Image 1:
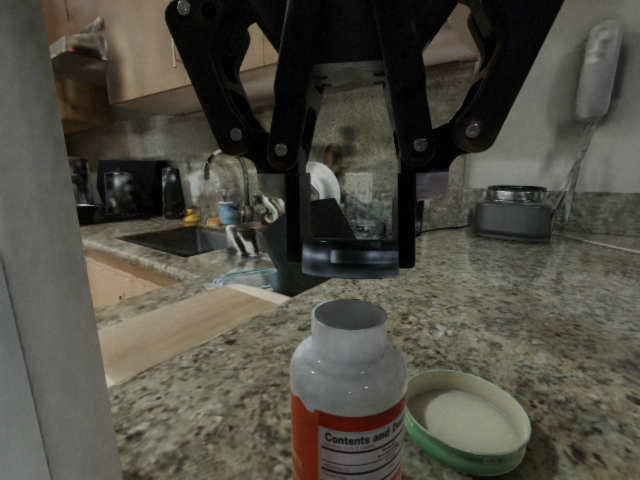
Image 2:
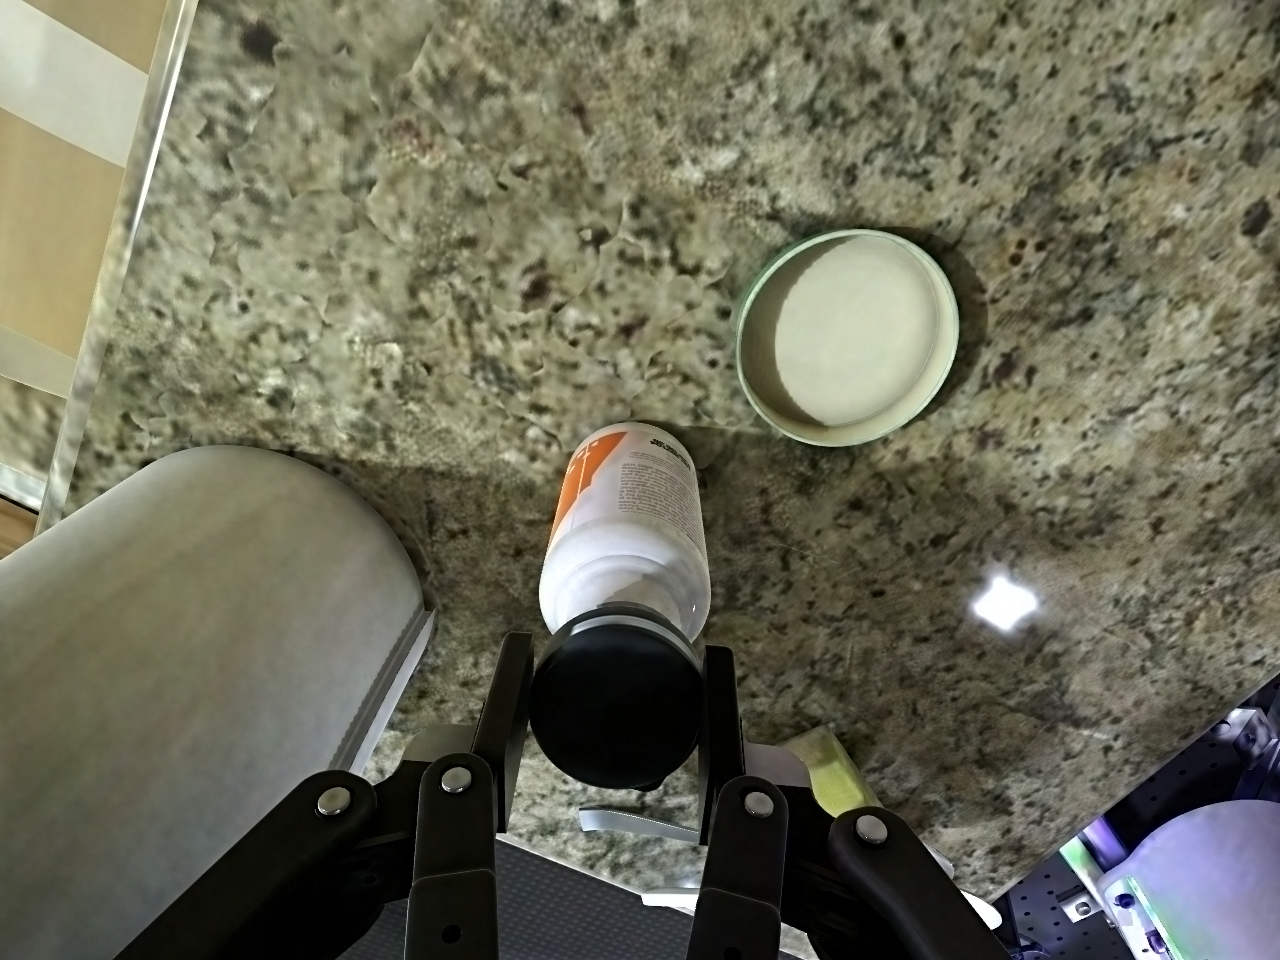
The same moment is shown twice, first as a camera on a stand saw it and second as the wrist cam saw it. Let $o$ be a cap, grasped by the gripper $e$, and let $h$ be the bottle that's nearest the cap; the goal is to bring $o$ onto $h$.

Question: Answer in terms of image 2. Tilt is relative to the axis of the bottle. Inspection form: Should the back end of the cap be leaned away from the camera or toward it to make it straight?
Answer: The back end should be leaned 12° away from the camera.

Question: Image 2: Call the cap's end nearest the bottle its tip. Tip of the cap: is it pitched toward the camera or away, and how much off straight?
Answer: Away, 12°

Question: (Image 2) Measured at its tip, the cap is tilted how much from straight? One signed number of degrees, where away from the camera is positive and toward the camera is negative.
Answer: +12°

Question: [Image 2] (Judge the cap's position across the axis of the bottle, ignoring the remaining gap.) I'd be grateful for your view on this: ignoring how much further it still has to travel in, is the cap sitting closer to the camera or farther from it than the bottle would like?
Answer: closer

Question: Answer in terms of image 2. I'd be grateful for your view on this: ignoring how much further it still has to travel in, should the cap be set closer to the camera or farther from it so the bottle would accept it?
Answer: farther

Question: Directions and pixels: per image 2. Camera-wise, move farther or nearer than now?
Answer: Farther
